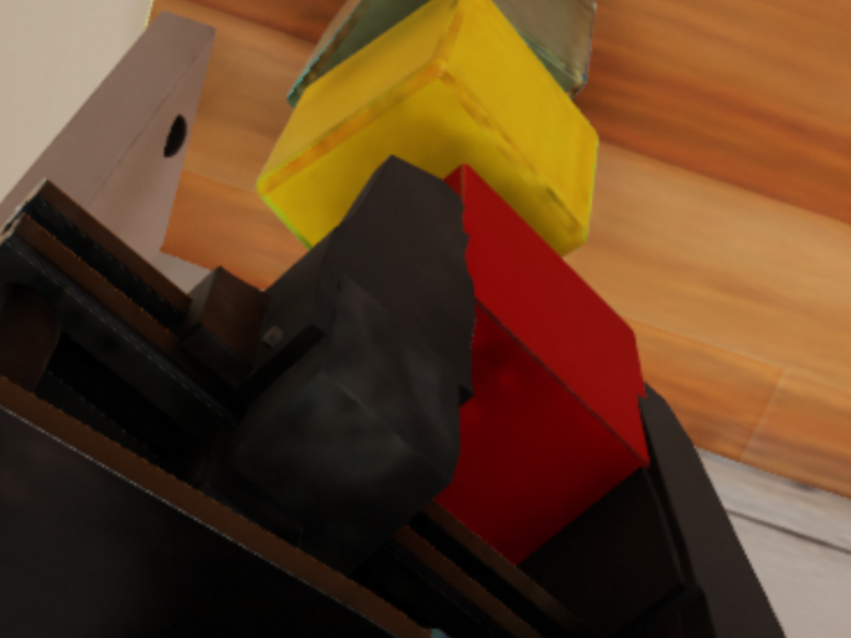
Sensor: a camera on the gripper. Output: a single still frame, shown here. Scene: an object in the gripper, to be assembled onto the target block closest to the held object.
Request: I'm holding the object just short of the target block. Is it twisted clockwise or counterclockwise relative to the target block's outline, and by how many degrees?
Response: Counterclockwise, 5 degrees.
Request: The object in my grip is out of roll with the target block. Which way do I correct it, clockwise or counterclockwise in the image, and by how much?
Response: Clockwise, by 5°.
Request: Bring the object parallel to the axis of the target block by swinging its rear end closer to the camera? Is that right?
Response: No
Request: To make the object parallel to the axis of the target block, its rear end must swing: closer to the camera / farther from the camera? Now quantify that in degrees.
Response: 5° farther
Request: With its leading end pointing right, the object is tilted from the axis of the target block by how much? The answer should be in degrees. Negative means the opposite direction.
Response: -5
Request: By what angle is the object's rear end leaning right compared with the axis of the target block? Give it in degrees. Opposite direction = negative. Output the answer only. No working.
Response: 5
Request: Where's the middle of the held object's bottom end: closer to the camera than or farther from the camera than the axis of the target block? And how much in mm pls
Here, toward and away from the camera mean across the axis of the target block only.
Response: 7.2 mm farther
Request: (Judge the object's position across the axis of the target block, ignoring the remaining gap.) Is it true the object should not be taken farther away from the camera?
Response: Yes
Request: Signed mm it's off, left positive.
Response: -7.7 mm
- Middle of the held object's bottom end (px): (460, 319)
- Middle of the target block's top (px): (419, 217)
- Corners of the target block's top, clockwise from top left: (246, 189), (439, 58), (592, 245), (401, 361)
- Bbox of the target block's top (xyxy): [246, 58, 592, 361]
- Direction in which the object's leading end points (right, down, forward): [-0.03, -0.38, 0.92]
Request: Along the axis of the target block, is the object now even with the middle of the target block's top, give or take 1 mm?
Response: No
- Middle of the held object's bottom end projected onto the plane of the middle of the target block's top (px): (468, 285)
